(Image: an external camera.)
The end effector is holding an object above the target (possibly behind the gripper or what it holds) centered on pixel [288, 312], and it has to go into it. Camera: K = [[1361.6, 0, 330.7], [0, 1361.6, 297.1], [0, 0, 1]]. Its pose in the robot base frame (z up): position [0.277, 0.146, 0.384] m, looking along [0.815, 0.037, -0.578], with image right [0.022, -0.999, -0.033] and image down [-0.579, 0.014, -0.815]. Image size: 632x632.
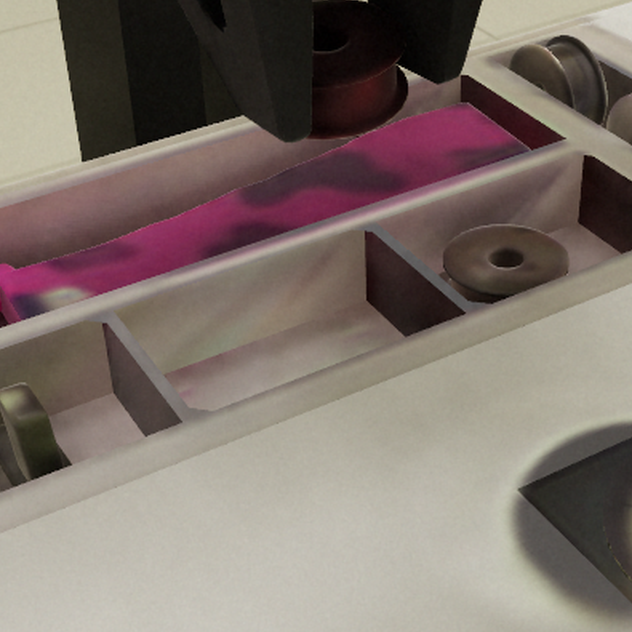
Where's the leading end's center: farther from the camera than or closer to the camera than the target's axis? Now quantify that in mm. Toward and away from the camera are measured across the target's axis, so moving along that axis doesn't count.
Closer, 1 mm
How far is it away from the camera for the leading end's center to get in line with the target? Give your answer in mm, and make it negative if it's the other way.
+1
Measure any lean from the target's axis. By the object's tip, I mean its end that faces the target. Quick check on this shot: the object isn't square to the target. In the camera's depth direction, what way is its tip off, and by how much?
Away from the camera, 7°
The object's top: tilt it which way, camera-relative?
Away from the camera.
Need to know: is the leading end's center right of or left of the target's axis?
Right
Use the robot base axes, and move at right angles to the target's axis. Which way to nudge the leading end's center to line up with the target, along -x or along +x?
+x
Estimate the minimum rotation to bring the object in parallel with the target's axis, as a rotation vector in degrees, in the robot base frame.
[2, 7, 0]
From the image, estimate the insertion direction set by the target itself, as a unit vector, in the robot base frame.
[0.00, 0.00, -1.00]
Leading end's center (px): (330, 94)
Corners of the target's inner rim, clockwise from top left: (112, 310), (364, 224), (467, 313), (196, 418)
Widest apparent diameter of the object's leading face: 155 px
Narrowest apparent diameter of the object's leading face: 86 px
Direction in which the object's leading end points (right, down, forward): [0.07, 0.74, 0.67]
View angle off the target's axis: 54°
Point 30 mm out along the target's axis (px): (277, 133)
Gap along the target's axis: 36 mm
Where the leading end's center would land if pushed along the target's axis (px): (338, 315)
